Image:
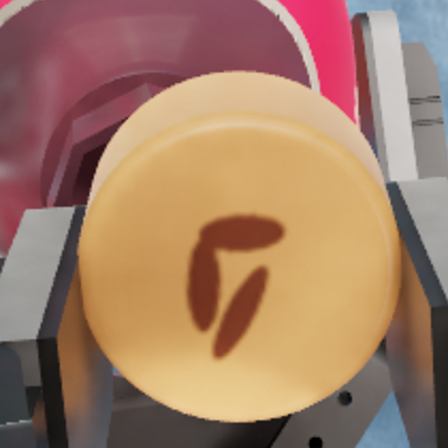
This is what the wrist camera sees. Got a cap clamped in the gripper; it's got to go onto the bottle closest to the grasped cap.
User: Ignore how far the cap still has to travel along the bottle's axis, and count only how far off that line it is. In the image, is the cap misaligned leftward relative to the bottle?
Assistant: No
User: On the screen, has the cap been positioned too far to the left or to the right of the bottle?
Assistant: It has been positioned too far to the right.
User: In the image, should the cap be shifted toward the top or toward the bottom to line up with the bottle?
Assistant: Toward the bottom
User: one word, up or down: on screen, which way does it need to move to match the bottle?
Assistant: down
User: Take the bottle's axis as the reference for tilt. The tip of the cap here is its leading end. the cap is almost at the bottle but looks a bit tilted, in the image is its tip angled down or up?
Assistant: its tip is angled up.
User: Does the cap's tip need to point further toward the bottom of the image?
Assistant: Yes
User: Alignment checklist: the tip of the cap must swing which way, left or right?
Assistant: left
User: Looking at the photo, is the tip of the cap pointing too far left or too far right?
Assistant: It's pointing too far right.
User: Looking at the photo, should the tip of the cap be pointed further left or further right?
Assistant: It should be pointed further left.
